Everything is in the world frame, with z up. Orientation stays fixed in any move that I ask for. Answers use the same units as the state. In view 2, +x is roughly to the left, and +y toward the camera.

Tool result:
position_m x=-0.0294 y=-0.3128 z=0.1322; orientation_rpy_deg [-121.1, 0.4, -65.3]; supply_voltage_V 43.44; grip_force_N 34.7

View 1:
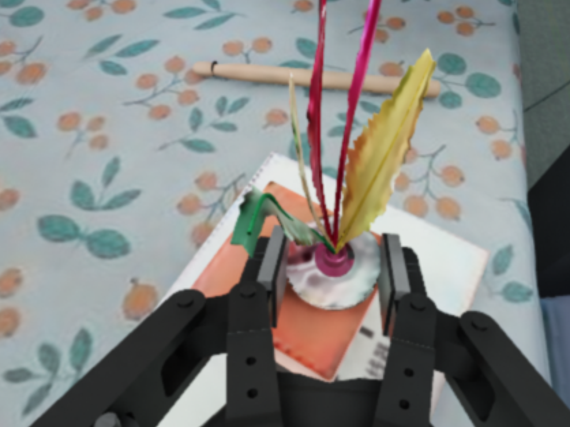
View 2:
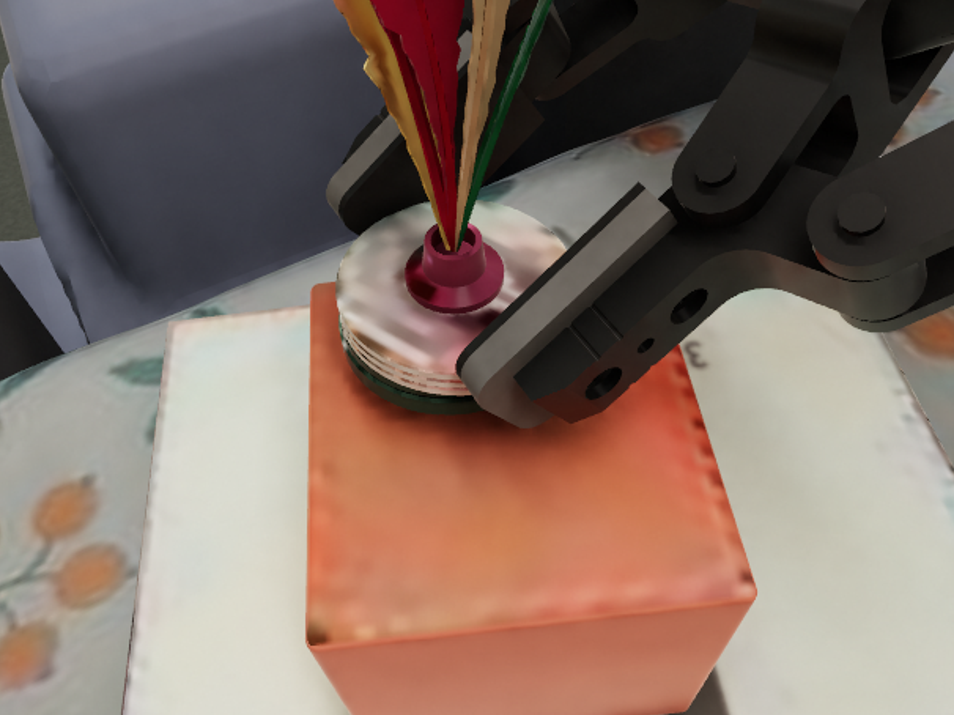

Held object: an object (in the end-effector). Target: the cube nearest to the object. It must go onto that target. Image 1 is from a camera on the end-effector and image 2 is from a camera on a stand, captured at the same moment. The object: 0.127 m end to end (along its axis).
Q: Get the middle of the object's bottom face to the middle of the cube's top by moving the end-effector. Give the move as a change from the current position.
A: x=-0.0070 y=0.0159 z=-0.0063

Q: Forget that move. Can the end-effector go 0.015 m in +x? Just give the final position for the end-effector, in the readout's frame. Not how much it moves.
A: x=-0.0144 y=-0.3128 z=0.1322
